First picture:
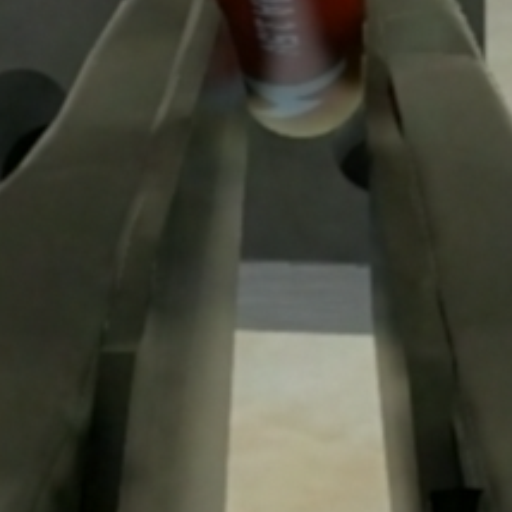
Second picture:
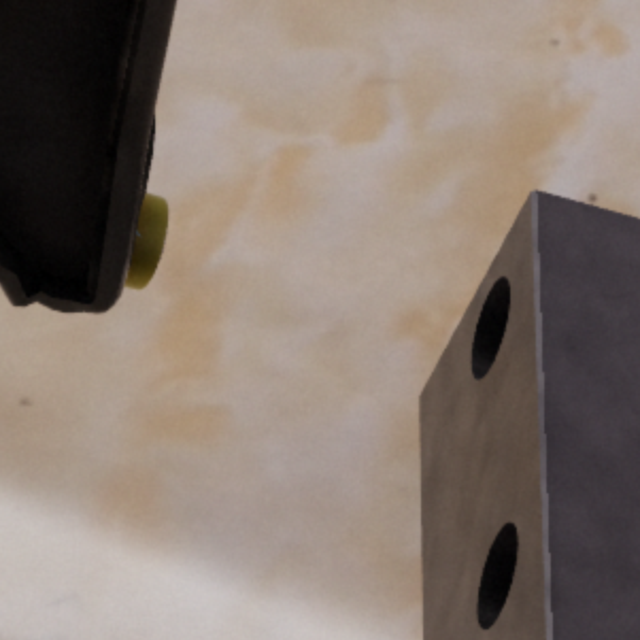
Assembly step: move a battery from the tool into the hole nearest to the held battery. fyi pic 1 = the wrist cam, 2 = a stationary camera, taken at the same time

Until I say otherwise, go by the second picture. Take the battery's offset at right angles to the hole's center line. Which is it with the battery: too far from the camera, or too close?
Too close to the camera, 7.9 mm.

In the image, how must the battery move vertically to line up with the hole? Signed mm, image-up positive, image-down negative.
+0.8 mm
